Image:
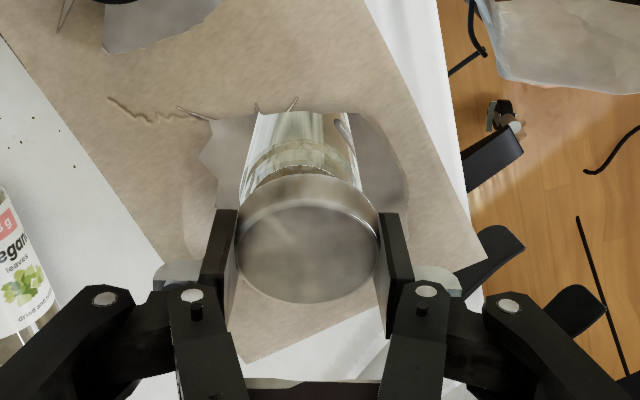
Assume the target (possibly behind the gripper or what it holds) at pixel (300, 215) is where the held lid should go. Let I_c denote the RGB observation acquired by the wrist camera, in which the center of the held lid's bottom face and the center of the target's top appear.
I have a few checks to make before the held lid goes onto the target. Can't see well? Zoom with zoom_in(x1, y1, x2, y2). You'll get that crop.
zoom_in(210, 90, 460, 340)
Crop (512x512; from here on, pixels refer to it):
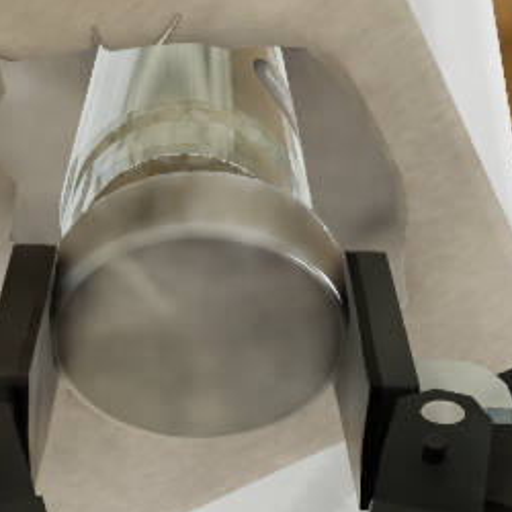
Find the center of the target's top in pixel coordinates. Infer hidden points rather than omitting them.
(185, 256)
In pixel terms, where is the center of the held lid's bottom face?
(199, 284)
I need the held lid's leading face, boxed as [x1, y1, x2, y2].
[52, 169, 344, 382]
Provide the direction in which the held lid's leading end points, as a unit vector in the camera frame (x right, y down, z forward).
[-0.01, -0.65, 0.76]
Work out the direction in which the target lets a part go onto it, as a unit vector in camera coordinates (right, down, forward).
[-0.02, -0.43, 0.90]
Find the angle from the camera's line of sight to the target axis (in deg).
27
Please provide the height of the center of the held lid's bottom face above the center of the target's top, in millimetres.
10.2
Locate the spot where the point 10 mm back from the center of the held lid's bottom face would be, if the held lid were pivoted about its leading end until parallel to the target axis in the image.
(199, 316)
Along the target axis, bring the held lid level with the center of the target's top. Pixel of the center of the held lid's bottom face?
(199, 254)
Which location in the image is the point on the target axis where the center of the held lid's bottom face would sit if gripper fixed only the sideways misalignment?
(184, 286)
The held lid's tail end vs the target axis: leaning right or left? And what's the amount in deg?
0 degrees
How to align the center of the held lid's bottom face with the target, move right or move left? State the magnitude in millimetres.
2.2 mm left
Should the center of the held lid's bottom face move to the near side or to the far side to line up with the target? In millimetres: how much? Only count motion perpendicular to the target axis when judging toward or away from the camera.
0.4 mm to the far side
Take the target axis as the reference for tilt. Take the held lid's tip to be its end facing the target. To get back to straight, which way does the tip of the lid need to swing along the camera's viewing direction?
Away from the camera
